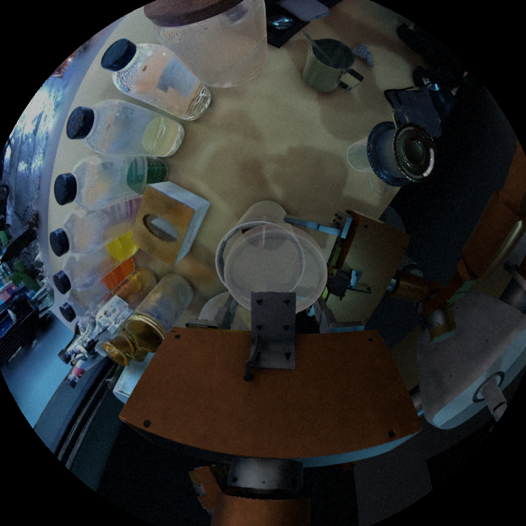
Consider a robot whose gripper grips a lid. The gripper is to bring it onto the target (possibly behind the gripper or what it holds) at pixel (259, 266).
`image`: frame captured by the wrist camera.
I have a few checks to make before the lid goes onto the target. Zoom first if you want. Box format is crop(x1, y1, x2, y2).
crop(200, 180, 390, 370)
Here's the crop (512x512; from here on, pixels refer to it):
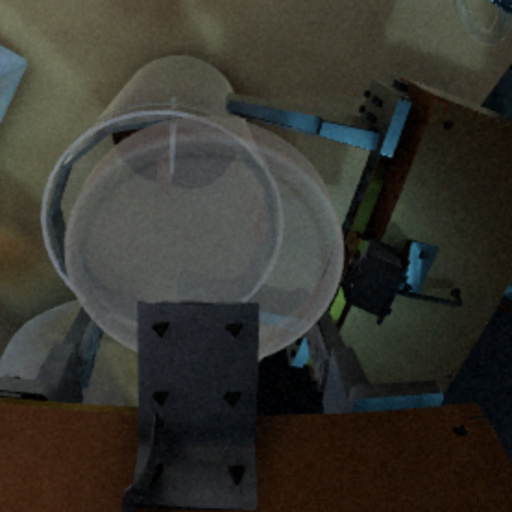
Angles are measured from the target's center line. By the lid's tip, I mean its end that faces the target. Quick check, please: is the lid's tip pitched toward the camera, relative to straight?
Yes
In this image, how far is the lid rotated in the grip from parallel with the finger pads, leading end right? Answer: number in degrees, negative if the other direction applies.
1
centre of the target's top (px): (161, 232)
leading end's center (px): (204, 242)
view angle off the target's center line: 27 degrees
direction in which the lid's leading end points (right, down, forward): [0.08, -0.51, 0.86]
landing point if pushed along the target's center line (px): (204, 232)
